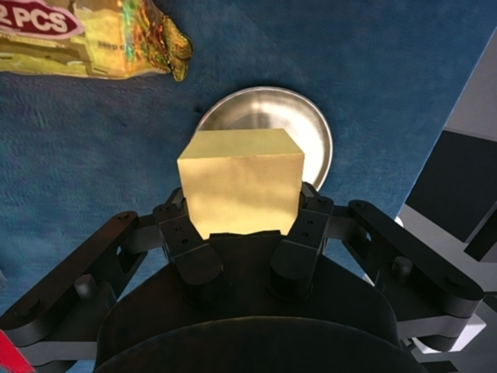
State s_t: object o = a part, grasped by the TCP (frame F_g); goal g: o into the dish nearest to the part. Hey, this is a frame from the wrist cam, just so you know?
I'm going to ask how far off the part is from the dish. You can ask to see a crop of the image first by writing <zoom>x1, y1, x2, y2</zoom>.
<zoom>140, 73, 440, 373</zoom>
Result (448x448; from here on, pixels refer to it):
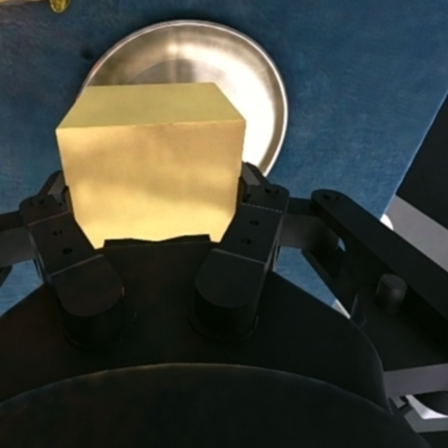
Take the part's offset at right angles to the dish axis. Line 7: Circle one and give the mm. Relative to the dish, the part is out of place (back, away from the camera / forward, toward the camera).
Forward, toward the camera, 7.0 mm
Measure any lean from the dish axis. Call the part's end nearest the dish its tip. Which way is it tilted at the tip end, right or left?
right
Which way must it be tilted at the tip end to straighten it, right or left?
left
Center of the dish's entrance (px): (183, 140)
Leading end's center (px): (153, 142)
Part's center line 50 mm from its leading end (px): (155, 183)
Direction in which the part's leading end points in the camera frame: [-0.05, -0.46, 0.89]
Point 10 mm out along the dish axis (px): (186, 146)
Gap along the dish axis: 3.2 mm
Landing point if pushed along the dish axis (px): (152, 140)
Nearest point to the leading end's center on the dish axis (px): (184, 142)
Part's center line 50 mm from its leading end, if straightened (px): (162, 182)
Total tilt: 4°
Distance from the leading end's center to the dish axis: 19.3 mm
